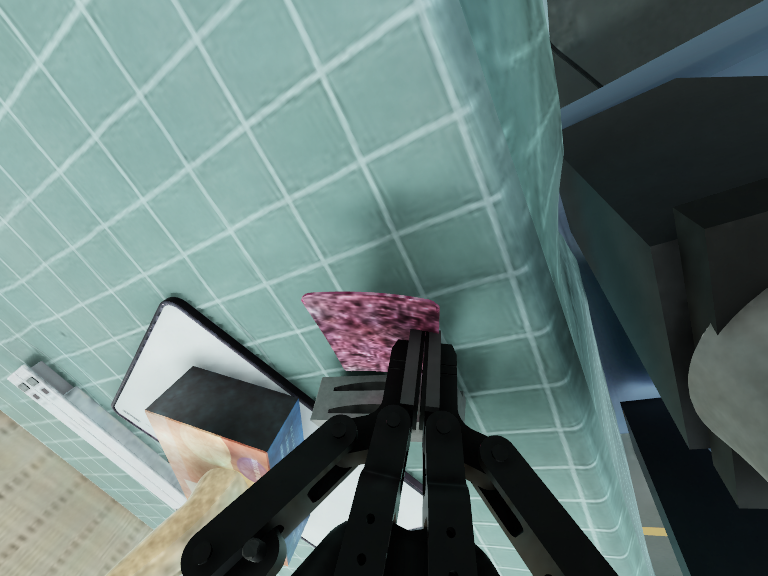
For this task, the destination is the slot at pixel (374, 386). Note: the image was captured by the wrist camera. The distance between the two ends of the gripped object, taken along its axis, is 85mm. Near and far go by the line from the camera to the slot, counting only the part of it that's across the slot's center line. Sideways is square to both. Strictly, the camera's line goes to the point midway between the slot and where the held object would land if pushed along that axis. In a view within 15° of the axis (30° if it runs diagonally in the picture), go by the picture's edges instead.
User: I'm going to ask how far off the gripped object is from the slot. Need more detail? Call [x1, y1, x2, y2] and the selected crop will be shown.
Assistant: [280, 230, 530, 480]
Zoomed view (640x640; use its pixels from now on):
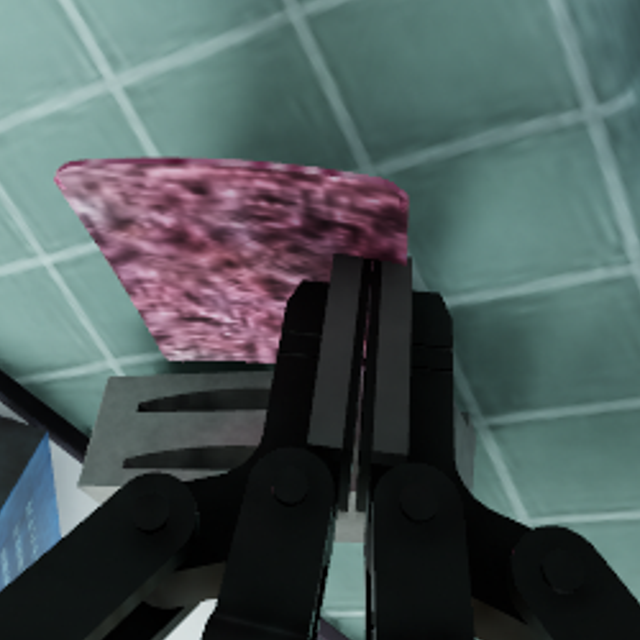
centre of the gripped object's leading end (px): (283, 366)
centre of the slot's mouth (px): (242, 399)
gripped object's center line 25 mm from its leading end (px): (270, 324)
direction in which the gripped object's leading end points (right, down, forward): [0.12, 0.56, 0.82]
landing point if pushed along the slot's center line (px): (292, 379)
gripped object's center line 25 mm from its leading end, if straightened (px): (242, 311)
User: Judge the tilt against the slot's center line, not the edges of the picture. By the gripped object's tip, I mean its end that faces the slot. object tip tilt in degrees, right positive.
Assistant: -6
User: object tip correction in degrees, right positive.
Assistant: 6
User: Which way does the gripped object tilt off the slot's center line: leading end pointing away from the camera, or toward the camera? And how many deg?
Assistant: 16 deg away
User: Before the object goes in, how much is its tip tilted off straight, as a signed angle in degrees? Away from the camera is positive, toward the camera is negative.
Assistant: +16°
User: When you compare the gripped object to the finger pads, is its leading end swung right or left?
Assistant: right
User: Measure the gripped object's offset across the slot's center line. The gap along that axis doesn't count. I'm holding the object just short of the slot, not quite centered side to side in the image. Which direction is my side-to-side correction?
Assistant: Leftward.
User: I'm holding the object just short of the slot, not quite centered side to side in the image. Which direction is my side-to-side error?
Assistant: Rightward.
